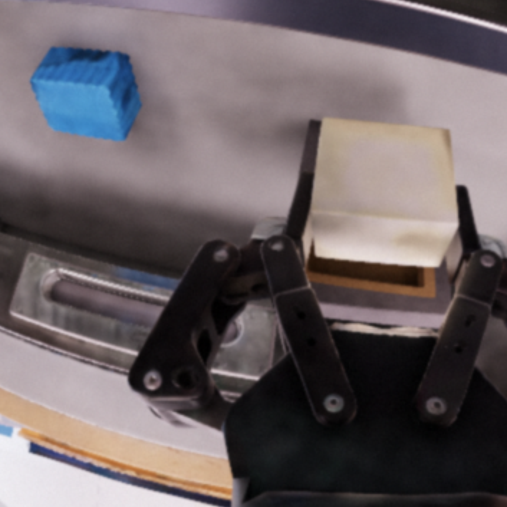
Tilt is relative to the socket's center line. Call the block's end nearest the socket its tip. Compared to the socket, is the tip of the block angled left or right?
Right.

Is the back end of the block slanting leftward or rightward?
It slants leftward.

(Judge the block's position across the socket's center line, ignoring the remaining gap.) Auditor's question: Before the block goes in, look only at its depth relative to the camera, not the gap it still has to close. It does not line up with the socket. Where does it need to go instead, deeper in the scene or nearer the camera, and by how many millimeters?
Deeper in the scene, 2.3 mm

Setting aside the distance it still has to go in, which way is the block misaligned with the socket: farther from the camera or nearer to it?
Nearer

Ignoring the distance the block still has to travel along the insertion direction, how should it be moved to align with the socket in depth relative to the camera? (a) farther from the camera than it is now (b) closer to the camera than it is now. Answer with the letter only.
a

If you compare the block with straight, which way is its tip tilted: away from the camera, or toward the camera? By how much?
Away from the camera, 5 degrees
